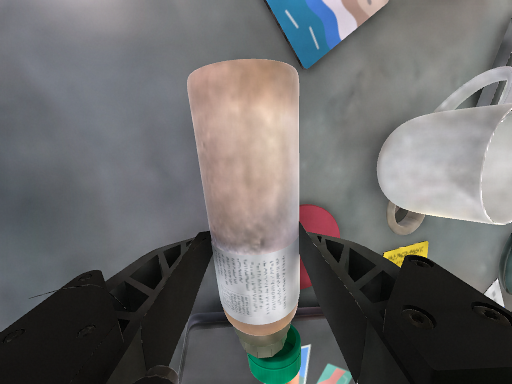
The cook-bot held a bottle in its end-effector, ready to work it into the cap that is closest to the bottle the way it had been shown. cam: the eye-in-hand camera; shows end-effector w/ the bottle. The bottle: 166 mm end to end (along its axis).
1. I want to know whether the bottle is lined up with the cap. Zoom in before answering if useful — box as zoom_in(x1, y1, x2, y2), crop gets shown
zoom_in(110, 94, 400, 384)
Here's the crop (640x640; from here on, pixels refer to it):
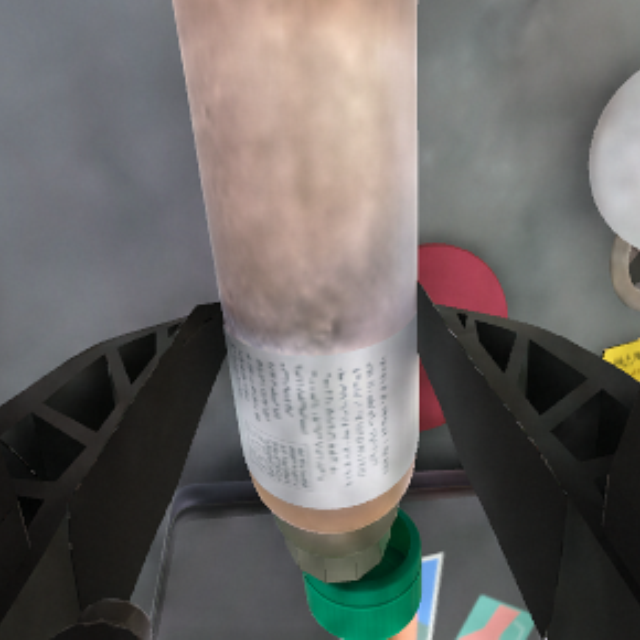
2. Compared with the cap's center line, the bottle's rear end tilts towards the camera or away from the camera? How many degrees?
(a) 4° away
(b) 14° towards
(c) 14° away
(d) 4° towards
b
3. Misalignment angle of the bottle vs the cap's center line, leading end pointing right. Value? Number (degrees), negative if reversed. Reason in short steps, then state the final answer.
Leading end at (337, 525)
50 mm back along its center line: (327, 400)
If it were straight, that would be at (325, 378)
The difference has a component of 1.2 px right
At about 3.19 px/mm, that's 1.2 / 3.19 = 0.4 mm
Its rear end leans asin(0.4 / 50) = 0° that way
=> 0
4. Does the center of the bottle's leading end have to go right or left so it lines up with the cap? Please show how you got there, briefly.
Leading end at (337, 525), cap at (359, 536)
Gap along the axis ≈ 6.6 mm
Pushed straight in, it lands at (338, 544)
Its miss has a component of 21.3 px left
Scale that way ≈ 2.97 px/mm
Offset = 21.3 / 2.97 = 7.2 mm
=> right
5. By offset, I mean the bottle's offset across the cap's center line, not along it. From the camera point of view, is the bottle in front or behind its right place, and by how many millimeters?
In front, 2.5 mm
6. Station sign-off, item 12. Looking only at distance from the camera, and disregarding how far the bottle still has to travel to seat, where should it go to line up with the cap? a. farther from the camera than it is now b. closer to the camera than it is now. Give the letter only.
a
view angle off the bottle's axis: 37°
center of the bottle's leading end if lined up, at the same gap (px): (358, 518)
